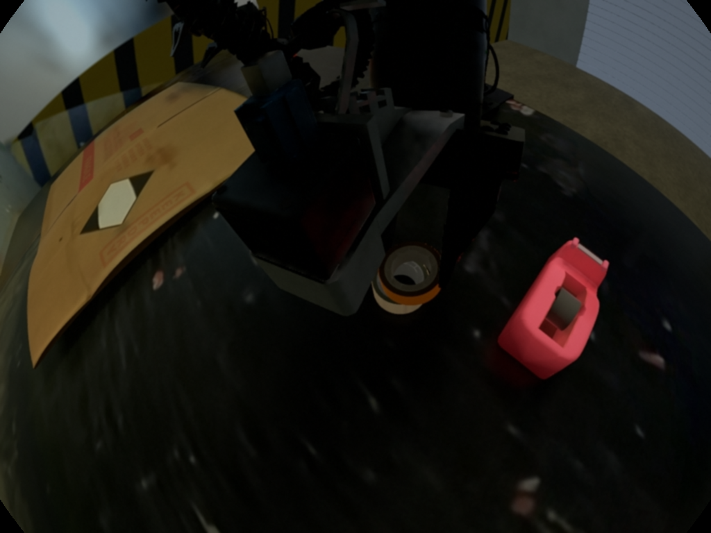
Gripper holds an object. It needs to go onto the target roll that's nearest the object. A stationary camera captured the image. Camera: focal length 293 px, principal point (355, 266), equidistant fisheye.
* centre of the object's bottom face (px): (412, 277)
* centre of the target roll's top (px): (400, 278)
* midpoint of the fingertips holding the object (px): (411, 273)
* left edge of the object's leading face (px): (380, 277)
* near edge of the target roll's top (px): (399, 305)
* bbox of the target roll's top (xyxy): [371, 253, 429, 304]
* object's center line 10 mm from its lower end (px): (411, 269)
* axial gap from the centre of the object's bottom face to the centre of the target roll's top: 12.9 mm

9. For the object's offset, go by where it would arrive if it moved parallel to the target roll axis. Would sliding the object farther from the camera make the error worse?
No

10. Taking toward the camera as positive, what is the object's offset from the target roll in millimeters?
5.8 mm

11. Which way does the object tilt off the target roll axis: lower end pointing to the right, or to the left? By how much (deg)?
right, 5°

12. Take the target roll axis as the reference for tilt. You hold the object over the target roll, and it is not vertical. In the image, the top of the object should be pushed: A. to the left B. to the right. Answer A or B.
B

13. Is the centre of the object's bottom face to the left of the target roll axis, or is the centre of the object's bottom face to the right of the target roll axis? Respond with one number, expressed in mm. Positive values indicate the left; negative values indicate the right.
-8.1
